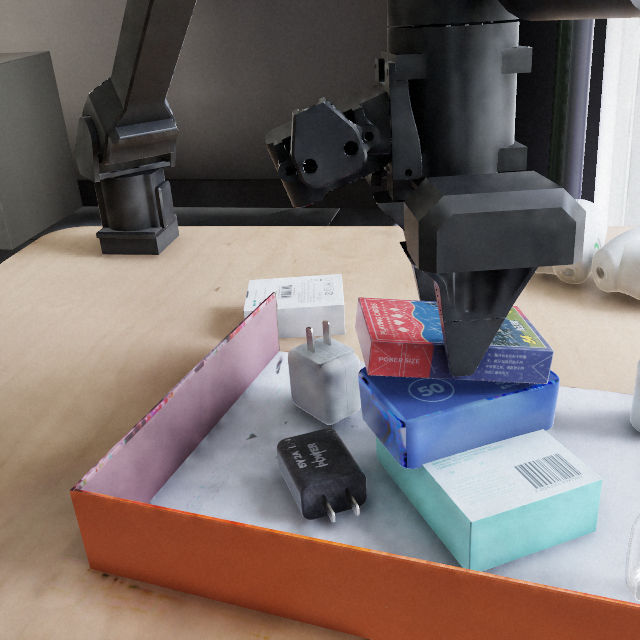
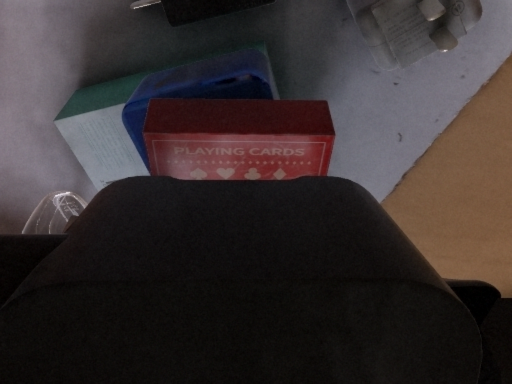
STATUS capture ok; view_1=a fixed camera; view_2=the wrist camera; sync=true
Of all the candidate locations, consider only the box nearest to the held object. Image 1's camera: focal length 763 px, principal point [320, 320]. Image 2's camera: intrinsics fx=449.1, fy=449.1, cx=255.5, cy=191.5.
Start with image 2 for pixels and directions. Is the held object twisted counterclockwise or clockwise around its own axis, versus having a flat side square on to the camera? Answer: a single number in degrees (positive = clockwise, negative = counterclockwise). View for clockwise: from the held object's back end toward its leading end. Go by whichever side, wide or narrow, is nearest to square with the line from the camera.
0
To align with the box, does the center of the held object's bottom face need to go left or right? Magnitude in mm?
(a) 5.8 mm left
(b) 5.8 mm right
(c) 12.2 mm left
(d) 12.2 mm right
a
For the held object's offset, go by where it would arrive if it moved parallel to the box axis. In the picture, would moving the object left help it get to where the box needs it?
Yes
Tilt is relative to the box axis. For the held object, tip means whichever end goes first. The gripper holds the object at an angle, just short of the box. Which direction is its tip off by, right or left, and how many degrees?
Left, 4 degrees
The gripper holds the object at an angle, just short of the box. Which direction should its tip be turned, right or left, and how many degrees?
Right, 4 degrees
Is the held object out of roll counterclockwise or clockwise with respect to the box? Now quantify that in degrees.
clockwise, 17°
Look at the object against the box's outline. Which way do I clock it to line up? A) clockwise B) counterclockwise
B
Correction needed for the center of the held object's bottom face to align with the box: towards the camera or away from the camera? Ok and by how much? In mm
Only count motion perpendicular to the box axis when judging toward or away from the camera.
away, 5.1 mm
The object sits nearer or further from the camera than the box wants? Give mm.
Nearer, 5.1 mm.
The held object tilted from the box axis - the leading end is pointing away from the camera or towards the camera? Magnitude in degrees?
towards, 8°
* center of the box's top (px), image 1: [456, 373]
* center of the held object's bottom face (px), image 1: [445, 354]
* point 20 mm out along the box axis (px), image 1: [457, 338]
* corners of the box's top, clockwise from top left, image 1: [352, 368], [500, 331], [567, 379], [402, 424]
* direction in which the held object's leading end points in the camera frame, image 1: [-0.08, 0.93, 0.37]
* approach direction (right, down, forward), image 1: [0.06, 0.90, 0.43]
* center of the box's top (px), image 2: [225, 184]
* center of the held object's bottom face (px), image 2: [238, 189]
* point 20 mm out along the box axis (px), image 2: [220, 216]
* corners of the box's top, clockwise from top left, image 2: [112, 108], [265, 69], [314, 246], [196, 266]
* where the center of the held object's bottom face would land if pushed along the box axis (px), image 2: [239, 176]
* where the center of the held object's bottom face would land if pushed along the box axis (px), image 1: [445, 368]
